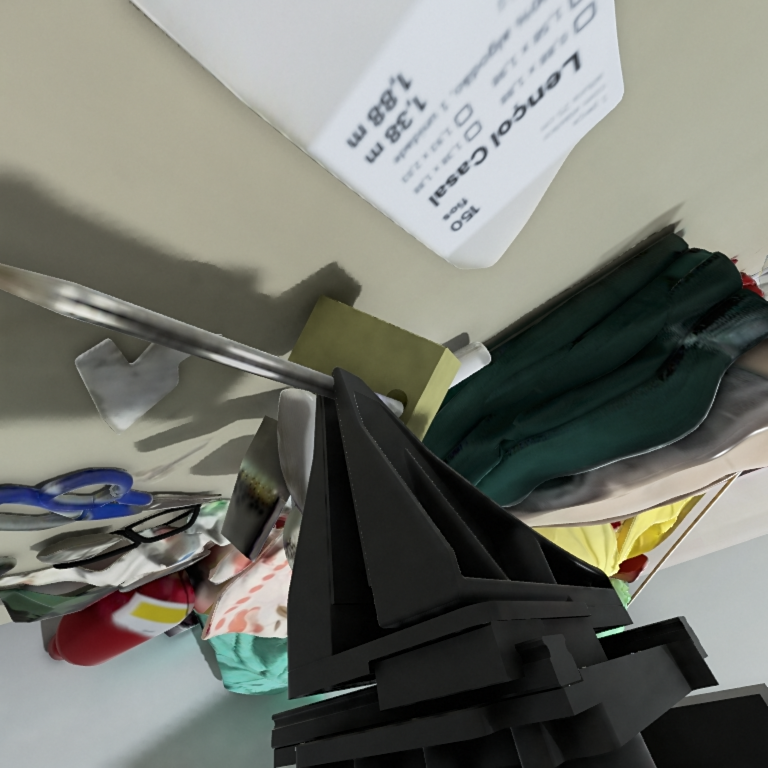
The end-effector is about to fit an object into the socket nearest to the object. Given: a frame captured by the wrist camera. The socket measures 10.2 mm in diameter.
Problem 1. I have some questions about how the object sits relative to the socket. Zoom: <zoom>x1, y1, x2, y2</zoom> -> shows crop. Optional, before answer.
<zoom>370, 370, 470, 470</zoom>
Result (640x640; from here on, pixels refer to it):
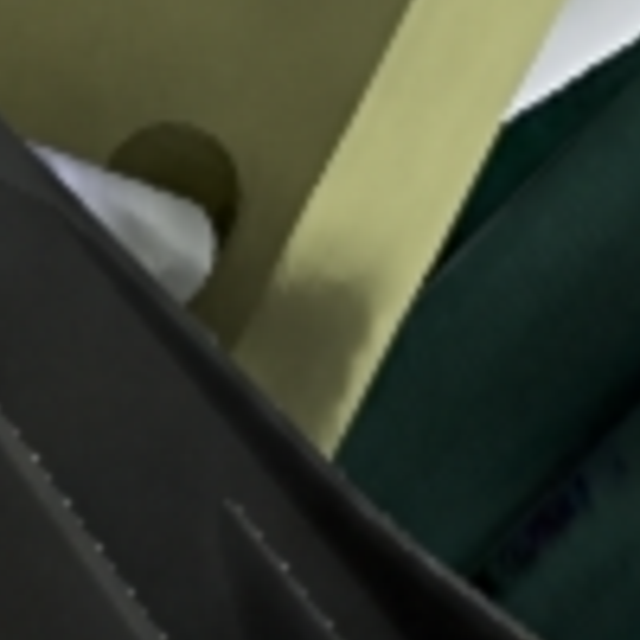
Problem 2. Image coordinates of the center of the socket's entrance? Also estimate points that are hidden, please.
[166, 199]
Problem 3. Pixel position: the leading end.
[171, 253]
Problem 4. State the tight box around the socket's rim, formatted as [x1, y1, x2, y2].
[94, 121, 241, 277]
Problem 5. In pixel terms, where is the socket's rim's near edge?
[236, 224]
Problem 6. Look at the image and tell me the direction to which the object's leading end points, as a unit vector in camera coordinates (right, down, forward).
[0.67, 0.26, 0.70]
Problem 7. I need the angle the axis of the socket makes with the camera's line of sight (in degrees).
24
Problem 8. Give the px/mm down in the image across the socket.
15.2
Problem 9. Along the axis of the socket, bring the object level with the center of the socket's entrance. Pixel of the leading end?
[186, 259]
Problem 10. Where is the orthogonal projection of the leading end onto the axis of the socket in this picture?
[151, 192]
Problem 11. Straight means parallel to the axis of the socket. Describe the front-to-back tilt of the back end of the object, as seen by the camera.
Leaning away from the camera
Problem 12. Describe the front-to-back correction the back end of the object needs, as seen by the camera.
Leaning toward the camera
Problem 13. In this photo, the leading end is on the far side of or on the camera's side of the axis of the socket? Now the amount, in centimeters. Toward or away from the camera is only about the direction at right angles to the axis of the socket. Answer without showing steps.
0.3 cm to the camera's side
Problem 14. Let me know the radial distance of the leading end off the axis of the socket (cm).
0.4
